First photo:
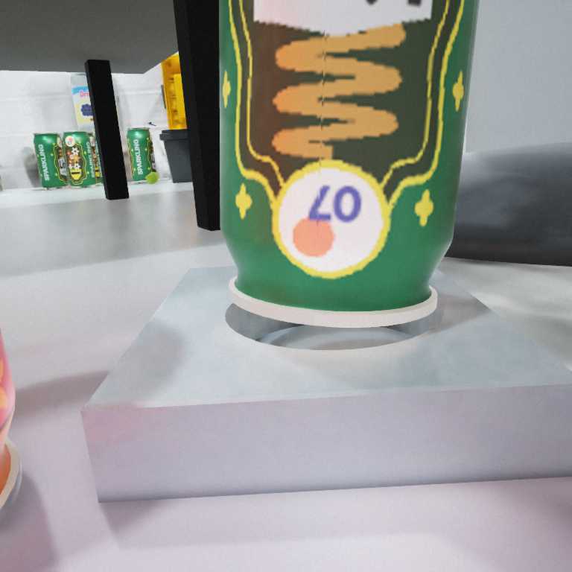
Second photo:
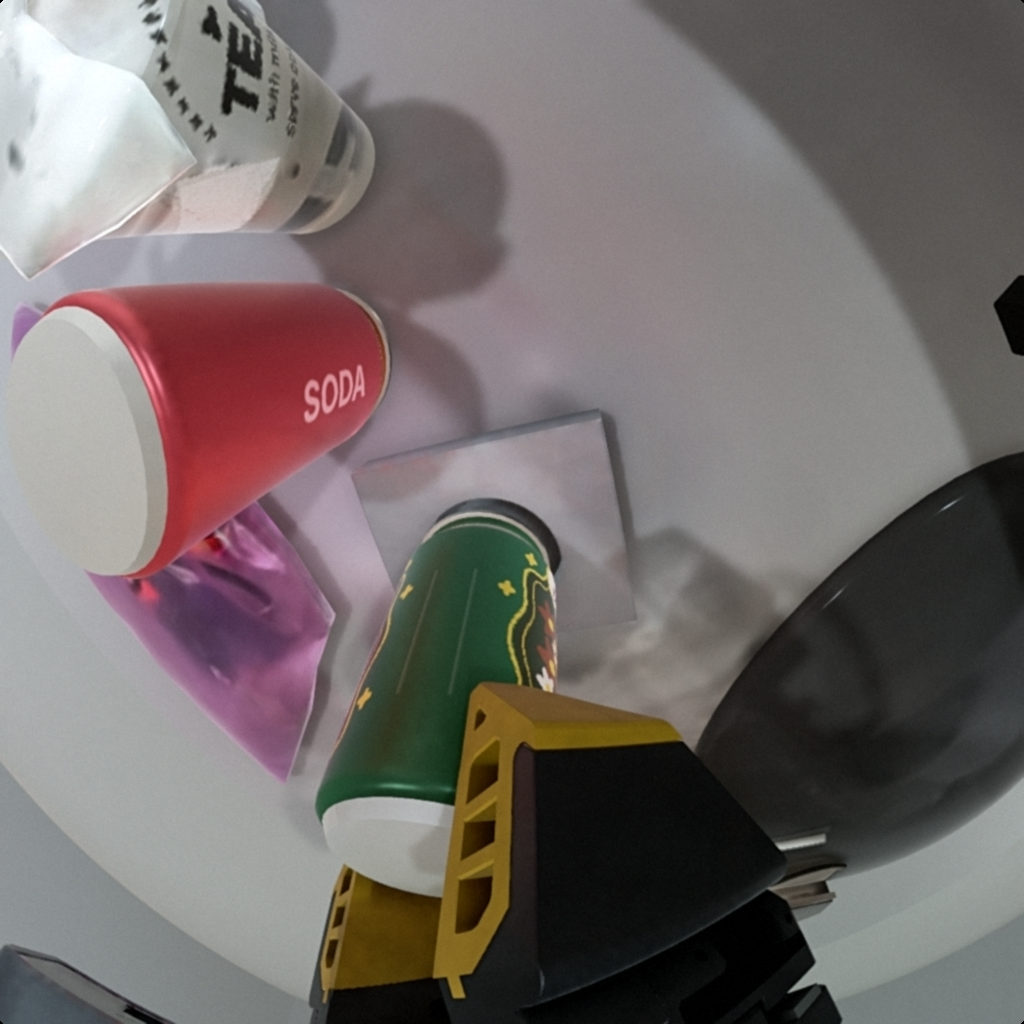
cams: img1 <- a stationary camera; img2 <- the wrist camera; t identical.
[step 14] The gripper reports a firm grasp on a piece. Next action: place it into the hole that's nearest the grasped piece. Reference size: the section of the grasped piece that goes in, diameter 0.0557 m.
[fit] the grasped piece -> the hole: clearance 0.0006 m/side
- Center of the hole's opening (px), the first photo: (332, 306)
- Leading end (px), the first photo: (330, 295)
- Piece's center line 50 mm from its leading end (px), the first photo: (341, 89)
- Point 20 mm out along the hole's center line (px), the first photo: (329, 232)
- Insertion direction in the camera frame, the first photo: [0.06, 0.96, 0.28]
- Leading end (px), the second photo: (483, 567)
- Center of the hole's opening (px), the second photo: (491, 563)
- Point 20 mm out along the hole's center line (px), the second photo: (482, 589)
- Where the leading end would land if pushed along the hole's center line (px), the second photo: (485, 563)
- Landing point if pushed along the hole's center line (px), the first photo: (331, 309)
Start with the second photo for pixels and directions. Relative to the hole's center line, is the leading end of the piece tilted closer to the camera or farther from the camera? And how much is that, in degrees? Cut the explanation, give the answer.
Closer, 3°
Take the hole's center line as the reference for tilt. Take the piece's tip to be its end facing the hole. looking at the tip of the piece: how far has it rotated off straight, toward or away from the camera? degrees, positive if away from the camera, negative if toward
-3°
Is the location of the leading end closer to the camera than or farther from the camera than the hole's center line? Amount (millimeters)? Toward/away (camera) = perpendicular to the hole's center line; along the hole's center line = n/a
Farther, 0.9 mm
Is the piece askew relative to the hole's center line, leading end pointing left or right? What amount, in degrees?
Left, 5°
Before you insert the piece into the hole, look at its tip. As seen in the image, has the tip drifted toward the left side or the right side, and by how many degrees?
The left side, 5 degrees
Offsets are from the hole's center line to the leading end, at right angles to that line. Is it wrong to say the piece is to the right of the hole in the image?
Yes
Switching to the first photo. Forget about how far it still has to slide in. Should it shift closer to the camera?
No
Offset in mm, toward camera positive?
2.6 mm
